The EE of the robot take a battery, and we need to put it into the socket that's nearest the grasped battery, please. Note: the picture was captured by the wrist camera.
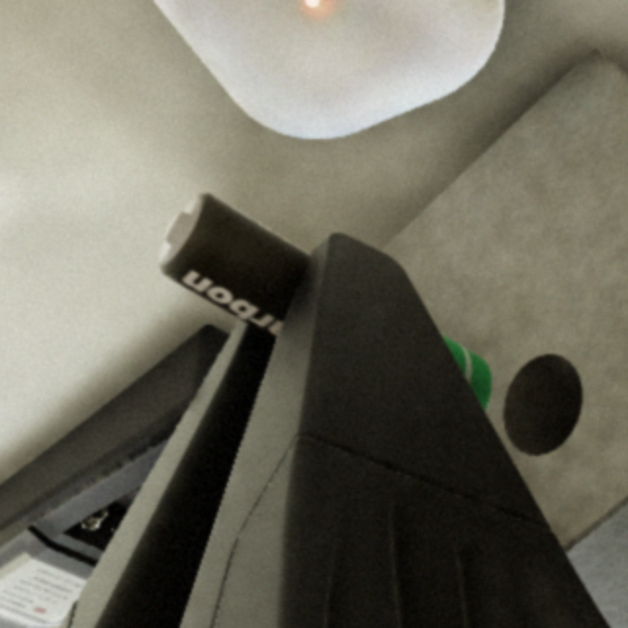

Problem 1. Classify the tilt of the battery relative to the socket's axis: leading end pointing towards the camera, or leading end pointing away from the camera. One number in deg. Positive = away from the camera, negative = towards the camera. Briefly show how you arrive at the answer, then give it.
Leading end at (466, 398)
30 mm back along its center line: (274, 284)
If it were straight, that would be at (287, 288)
The difference has a component of 15.3 px away from the camera
At about 4.29 px/mm, that's 15.3 / 4.29 = 3.6 mm
Its rear end leans asin(3.6 / 30) = 7° that way, so its leading end points towards the camera
So: -7

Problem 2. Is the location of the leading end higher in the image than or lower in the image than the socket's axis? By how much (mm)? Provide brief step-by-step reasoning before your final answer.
Leading end at (466, 398), socket at (541, 403)
Gap along the axis ≈ 12.5 mm
Pushed straight in, it lands at (532, 438)
Its miss has a component of 35.3 px down in the image
Scale that way ≈ 7.98 px/mm
Offset = 35.3 / 7.98 = 4.4 mm
So: lower, 4.4 mm
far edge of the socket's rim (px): (510, 384)
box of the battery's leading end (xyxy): [439, 358, 495, 440]
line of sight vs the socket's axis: 45 deg
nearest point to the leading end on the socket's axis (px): (478, 362)
